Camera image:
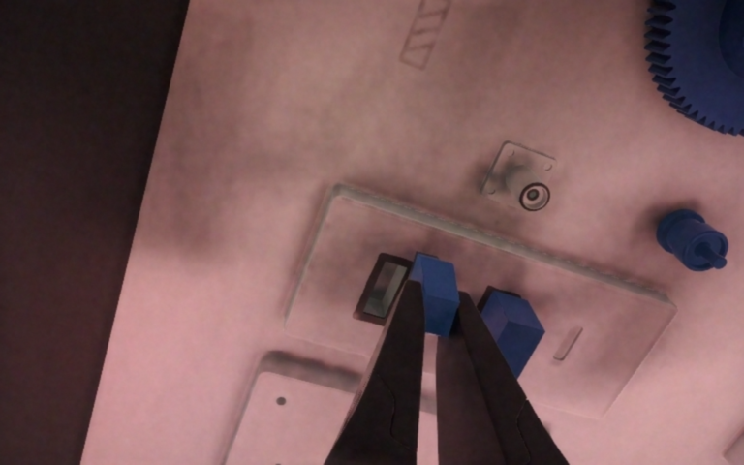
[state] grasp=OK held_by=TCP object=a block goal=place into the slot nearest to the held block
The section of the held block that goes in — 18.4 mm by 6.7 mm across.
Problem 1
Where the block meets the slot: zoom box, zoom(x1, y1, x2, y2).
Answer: zoom(260, 190, 490, 420)
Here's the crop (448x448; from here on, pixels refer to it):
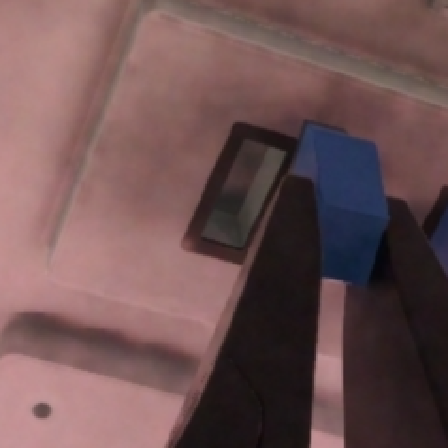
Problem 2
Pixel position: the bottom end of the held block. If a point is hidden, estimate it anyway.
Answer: [307, 180]
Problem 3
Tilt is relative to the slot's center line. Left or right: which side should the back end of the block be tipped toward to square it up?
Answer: Left
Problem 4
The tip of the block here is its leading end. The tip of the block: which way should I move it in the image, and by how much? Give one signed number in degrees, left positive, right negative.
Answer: -5°
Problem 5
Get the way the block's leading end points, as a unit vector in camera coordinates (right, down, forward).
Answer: [-0.11, -0.24, 0.96]
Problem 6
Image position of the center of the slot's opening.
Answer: [243, 196]
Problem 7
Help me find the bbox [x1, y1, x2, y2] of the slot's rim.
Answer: [199, 137, 289, 252]
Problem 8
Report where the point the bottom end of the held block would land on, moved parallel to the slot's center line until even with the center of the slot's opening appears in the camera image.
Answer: [304, 166]
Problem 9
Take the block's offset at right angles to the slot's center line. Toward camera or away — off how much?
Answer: 3.1 mm toward the camera.
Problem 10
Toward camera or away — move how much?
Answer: 3.1 mm away from the camera.
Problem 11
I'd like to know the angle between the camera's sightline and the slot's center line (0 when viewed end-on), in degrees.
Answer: 32 degrees
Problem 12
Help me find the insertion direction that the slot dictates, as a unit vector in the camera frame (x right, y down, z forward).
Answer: [-0.06, -0.43, 0.90]
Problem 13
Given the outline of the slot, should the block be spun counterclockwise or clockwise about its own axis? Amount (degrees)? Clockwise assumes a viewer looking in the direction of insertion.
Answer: Clockwise, 5 degrees
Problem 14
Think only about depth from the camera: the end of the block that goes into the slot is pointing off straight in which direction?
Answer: Away from the camera
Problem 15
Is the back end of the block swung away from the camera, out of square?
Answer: No
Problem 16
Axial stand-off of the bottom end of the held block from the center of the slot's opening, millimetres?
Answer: 4.3 mm
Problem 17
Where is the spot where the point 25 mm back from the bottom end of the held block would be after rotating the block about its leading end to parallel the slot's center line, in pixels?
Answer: [332, 278]
